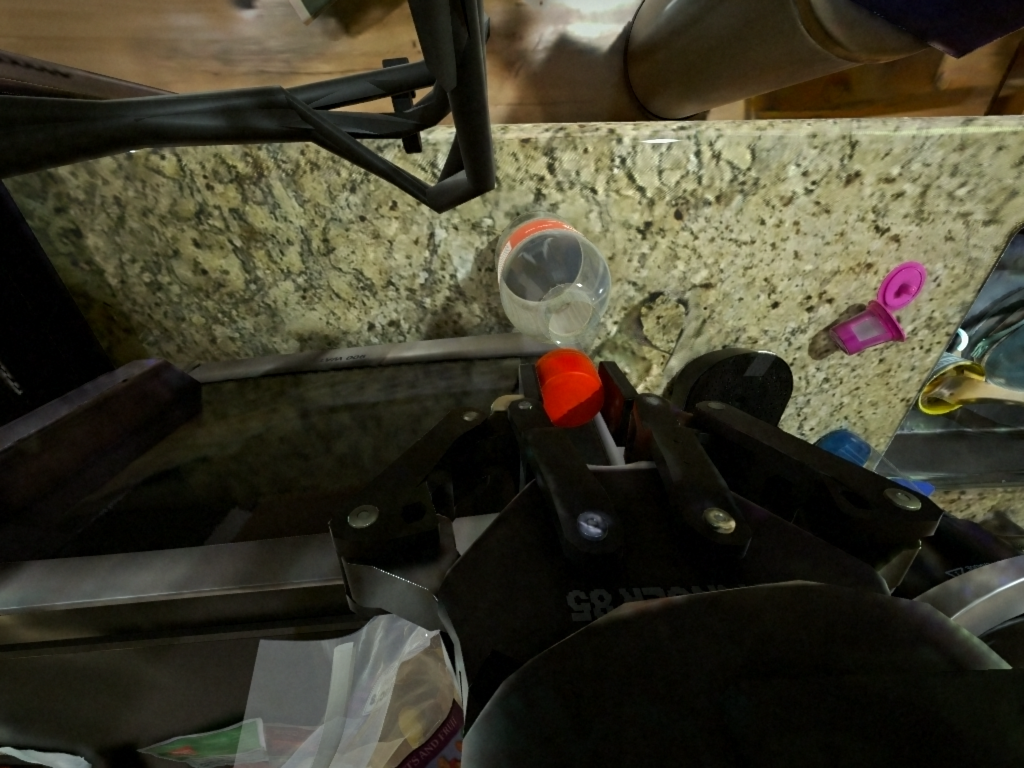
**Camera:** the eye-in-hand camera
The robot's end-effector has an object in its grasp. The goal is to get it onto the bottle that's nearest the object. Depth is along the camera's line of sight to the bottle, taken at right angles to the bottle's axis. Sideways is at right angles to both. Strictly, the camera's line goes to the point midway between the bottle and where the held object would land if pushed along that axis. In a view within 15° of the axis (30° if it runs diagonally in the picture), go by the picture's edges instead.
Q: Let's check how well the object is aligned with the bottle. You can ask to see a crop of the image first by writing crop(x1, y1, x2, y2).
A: crop(440, 250, 640, 450)
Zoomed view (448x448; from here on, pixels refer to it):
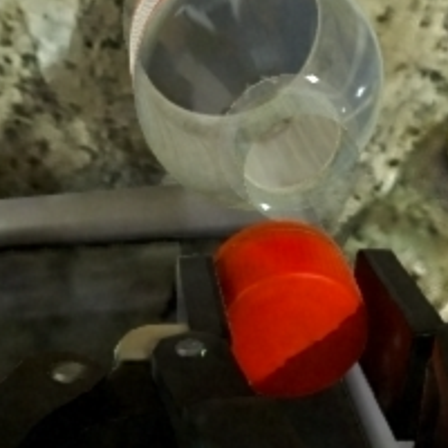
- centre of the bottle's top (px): x=289, y=146
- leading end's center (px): x=276, y=286
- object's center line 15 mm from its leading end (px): x=288, y=325
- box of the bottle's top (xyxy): [218, 76, 360, 211]
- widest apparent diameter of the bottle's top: 145 px
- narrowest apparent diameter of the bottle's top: 131 px
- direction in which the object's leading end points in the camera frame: [-0.04, -0.52, 0.86]
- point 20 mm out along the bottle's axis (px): x=305, y=178
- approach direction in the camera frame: [-0.04, -0.49, 0.87]
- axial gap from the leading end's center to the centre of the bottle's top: 34.6 mm
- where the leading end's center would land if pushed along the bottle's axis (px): x=252, y=218
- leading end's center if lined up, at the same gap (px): x=320, y=204
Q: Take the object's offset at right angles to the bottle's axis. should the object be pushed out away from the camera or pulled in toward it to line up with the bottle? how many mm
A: pulled in toward the camera, 13.0 mm
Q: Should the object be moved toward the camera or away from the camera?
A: toward the camera
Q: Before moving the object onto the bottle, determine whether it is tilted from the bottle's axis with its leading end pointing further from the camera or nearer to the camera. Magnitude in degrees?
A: nearer, 1.7°
